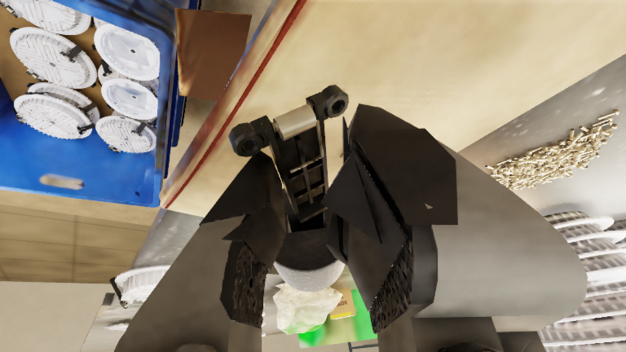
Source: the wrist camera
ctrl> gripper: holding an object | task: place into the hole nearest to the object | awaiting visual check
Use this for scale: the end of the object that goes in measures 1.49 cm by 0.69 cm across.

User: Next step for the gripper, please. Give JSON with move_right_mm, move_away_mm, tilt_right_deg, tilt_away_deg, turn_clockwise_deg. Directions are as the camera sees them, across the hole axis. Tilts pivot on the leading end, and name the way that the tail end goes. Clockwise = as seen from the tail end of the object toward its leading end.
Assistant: {"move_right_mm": -3.2, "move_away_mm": -0.1, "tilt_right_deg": 4, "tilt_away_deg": 1, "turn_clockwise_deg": 21}
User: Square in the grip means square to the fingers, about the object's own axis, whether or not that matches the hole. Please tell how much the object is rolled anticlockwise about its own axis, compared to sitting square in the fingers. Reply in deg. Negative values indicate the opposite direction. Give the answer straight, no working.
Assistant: +26.9
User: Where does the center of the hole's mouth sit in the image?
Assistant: (306, 221)
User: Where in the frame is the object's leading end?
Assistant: (312, 207)
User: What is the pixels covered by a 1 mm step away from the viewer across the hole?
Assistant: 2.1
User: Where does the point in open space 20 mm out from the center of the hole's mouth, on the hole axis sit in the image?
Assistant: (303, 198)
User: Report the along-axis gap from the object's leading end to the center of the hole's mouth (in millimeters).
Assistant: 11.8
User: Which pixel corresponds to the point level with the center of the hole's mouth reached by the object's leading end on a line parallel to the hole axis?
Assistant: (313, 220)
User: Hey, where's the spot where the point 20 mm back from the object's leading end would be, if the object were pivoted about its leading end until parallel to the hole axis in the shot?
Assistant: (311, 179)
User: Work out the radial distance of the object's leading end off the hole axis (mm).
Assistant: 3.2
